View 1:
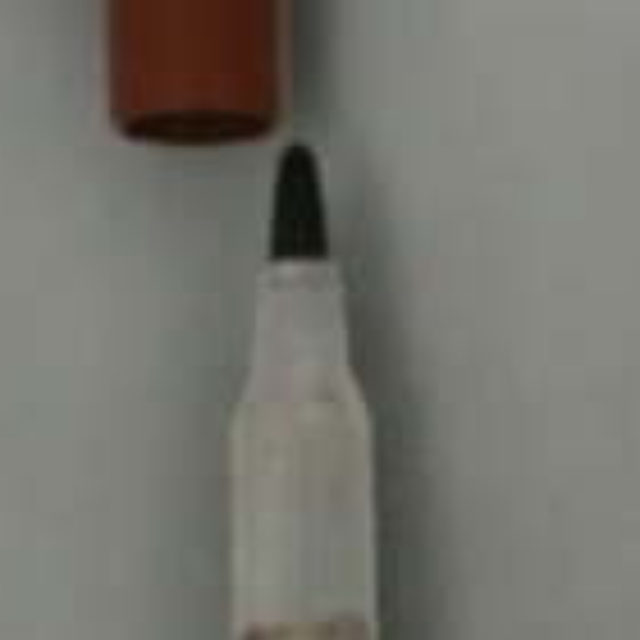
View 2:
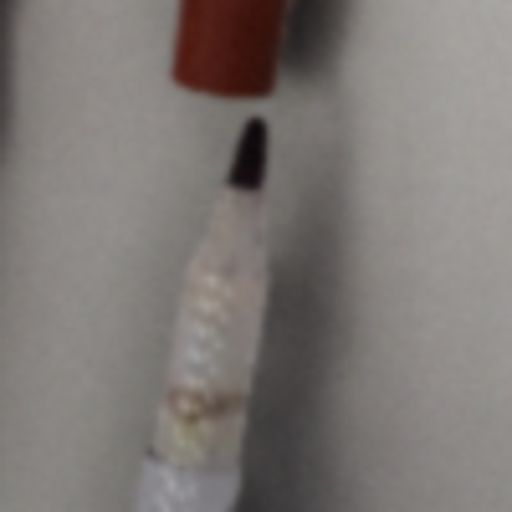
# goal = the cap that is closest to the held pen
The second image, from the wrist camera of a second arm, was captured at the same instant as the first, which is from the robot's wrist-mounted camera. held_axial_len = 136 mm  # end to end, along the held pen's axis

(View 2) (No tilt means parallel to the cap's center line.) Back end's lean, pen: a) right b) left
b
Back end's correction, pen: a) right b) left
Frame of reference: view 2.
a
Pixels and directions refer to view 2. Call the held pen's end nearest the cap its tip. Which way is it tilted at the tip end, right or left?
right
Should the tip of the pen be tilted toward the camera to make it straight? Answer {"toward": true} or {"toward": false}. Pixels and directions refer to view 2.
{"toward": true}
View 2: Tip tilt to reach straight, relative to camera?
4° toward the camera.
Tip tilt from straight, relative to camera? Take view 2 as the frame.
4° away from the camera.
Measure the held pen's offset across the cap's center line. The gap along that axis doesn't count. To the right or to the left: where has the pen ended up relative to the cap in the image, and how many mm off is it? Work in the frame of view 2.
To the right, 4.0 mm
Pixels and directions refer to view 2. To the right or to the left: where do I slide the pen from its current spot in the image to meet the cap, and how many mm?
To the left, 4.0 mm
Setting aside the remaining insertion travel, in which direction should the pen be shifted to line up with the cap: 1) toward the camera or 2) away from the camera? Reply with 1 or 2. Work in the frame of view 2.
2
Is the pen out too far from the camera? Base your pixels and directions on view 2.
No
